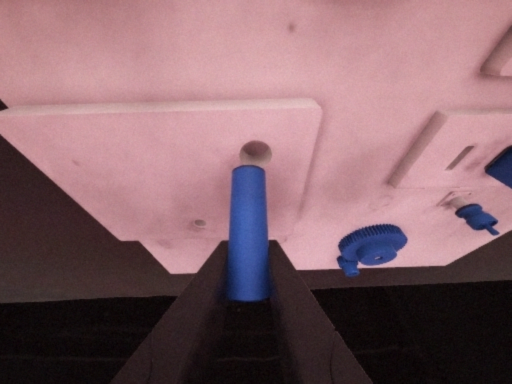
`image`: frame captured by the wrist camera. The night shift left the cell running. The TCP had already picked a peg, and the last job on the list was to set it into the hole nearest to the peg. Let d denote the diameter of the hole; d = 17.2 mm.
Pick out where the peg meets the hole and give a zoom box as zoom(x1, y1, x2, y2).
zoom(150, 100, 380, 330)
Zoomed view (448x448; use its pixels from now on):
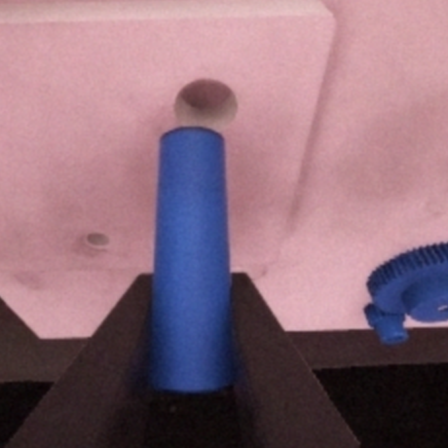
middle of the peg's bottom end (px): (192, 141)
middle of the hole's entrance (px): (205, 108)
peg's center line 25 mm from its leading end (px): (192, 246)
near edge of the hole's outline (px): (206, 79)
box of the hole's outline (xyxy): [174, 79, 237, 134]
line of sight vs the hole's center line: 31.8°
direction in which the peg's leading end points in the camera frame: [-0.02, -0.93, 0.36]
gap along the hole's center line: 15 mm
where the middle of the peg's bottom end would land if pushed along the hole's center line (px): (192, 108)
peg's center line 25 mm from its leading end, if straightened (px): (190, 224)
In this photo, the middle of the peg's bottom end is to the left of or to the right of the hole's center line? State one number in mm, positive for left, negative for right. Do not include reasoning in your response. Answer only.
4
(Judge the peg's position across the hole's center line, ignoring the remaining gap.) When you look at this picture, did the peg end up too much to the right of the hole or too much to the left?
left
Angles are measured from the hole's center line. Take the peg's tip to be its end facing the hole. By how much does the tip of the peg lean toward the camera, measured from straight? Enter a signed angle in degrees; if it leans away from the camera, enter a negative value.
24.8°
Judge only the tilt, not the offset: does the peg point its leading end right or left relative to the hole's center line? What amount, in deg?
right, 0.1°
